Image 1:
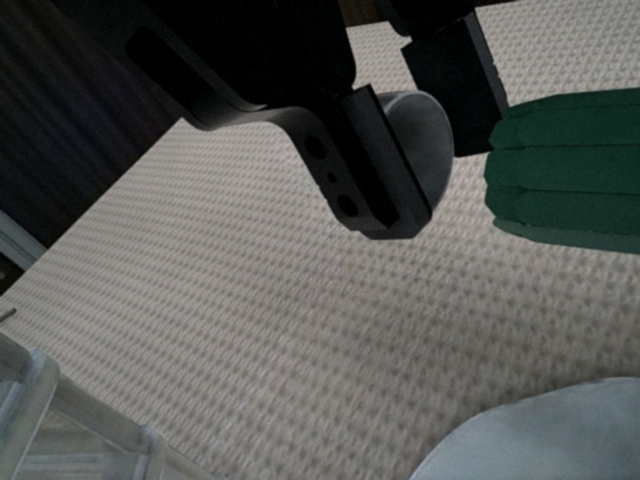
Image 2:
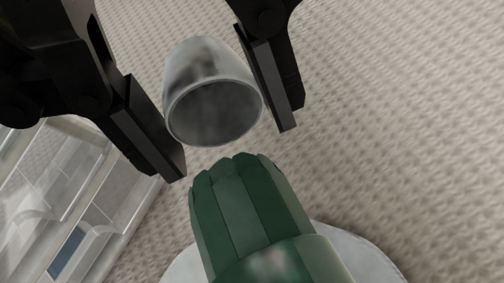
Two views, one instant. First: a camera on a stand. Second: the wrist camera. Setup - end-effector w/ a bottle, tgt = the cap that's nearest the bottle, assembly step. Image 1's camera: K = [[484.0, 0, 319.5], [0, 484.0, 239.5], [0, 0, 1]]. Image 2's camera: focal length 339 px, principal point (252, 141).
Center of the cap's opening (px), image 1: (415, 160)
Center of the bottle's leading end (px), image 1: (510, 170)
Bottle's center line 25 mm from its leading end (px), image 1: (632, 172)
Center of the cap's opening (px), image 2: (216, 116)
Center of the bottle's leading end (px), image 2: (231, 181)
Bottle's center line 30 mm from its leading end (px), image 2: (267, 265)
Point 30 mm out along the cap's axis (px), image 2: (237, 179)
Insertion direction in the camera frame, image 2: [-0.29, -0.75, 0.60]
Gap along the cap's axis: 29.7 mm
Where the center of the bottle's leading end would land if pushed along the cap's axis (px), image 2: (212, 118)
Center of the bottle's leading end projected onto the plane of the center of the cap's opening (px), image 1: (411, 164)
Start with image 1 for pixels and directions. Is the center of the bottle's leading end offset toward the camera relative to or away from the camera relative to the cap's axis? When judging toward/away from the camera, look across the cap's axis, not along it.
Toward
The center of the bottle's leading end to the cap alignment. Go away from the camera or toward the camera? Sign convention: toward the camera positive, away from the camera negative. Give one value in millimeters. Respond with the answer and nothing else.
-1.6
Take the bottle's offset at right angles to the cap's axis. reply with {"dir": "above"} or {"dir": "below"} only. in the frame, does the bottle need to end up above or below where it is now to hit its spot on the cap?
{"dir": "above"}
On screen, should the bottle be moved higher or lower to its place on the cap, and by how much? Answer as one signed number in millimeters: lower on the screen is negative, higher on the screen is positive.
+1.1 mm
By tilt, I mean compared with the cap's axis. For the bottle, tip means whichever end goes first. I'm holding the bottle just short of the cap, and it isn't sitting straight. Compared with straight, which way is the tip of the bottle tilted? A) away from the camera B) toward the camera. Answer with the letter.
B
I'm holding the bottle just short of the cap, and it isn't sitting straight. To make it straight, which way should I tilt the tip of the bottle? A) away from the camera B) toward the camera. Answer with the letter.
A
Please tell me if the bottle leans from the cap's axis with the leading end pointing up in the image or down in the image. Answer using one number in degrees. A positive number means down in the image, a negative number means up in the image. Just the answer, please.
2
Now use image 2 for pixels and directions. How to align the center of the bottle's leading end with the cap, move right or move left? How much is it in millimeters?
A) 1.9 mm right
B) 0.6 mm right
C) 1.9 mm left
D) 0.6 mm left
A
